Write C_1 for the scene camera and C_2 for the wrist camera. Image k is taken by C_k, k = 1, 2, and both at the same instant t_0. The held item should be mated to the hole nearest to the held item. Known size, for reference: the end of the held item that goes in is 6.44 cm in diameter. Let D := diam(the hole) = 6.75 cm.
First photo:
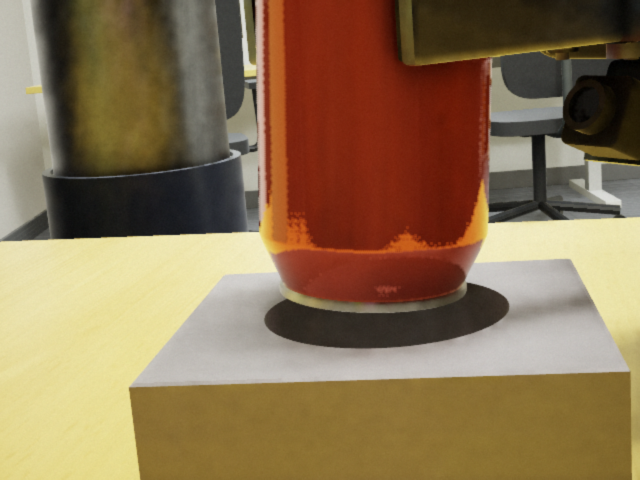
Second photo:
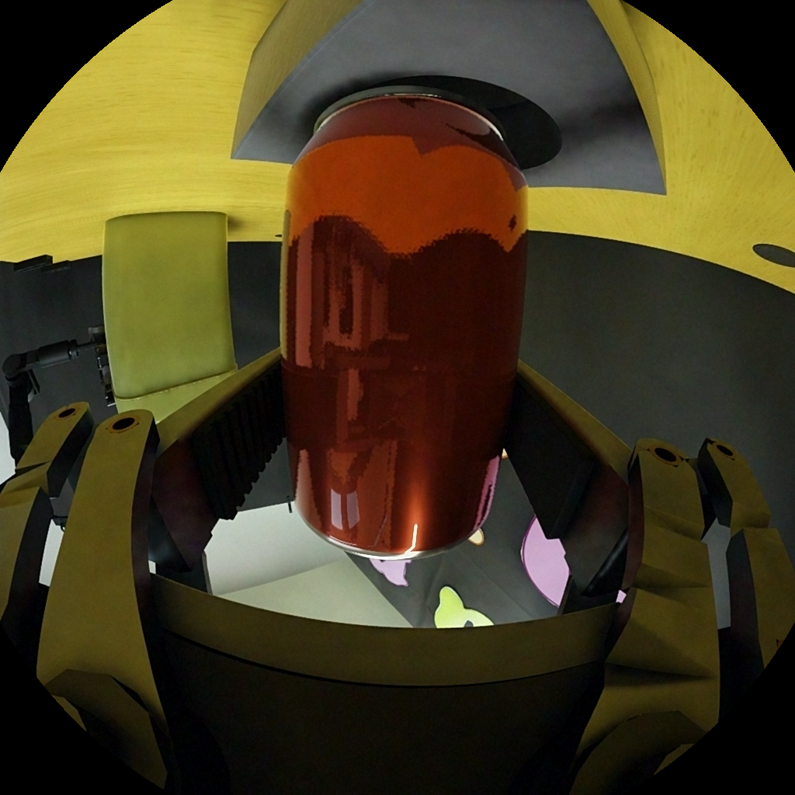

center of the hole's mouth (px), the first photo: [385, 309]
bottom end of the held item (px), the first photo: [372, 289]
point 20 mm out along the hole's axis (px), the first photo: [381, 238]
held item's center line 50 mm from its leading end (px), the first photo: [372, 114]
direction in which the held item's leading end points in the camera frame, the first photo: [0.01, 0.98, 0.18]
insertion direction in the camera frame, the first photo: [0.08, 0.97, 0.21]
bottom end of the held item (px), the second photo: [409, 138]
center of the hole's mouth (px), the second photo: [445, 137]
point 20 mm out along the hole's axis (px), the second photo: [442, 196]
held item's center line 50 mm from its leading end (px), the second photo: [401, 304]
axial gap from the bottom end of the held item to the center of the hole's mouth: 3 mm
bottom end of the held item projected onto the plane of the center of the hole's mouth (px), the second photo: [410, 129]
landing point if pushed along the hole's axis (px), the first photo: [373, 299]

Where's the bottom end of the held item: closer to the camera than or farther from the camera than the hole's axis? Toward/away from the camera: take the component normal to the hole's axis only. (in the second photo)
closer

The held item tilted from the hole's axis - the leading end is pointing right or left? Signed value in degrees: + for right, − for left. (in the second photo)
-1

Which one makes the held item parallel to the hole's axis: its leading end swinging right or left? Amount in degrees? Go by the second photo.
right, 1°

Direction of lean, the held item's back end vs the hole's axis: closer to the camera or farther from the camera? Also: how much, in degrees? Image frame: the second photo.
closer, 4°

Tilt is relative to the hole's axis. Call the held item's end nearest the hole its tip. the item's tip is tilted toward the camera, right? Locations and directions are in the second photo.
no

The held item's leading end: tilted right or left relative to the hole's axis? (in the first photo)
left

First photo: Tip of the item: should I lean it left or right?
Right.
